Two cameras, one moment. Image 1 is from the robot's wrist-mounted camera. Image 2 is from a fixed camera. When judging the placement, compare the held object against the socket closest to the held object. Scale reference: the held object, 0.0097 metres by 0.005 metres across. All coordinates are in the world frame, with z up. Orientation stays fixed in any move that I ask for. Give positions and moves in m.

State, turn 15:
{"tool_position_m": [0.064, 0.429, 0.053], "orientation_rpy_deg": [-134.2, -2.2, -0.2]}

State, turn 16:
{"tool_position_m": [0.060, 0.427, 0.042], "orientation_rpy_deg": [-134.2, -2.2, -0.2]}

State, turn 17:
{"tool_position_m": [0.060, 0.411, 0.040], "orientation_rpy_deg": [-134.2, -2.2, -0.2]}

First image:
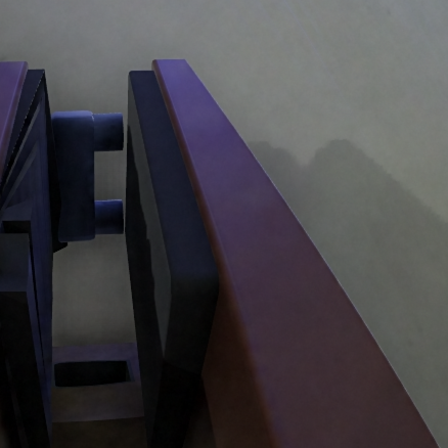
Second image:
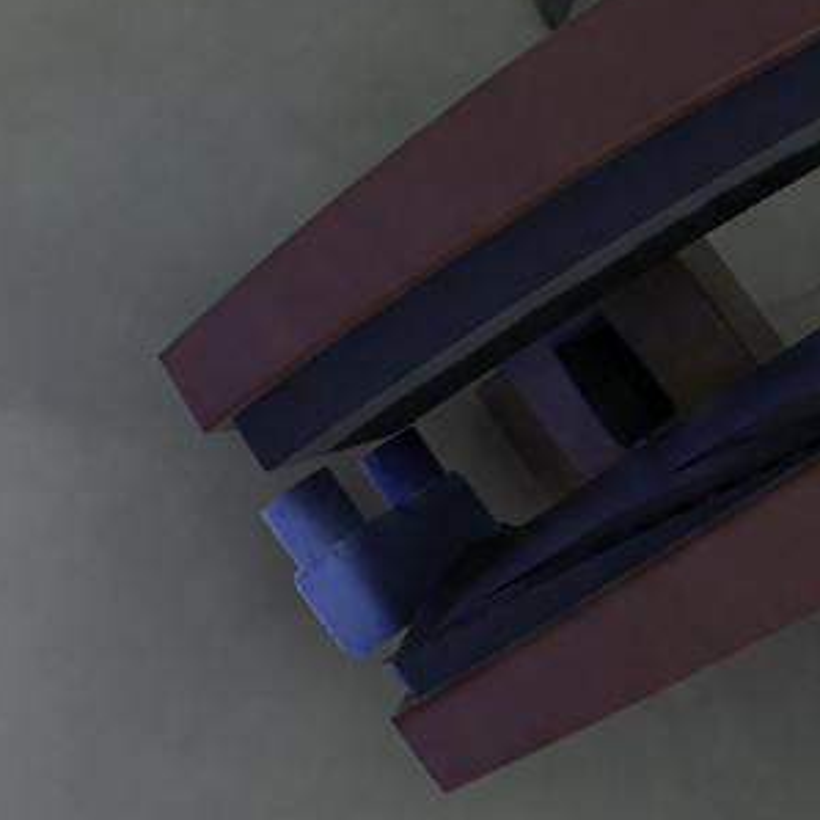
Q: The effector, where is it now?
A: [0.060, 0.411, 0.040]

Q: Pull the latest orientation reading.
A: [-134.2, -2.2, -0.2]

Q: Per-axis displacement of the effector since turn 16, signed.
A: [0.000, -0.016, -0.002]
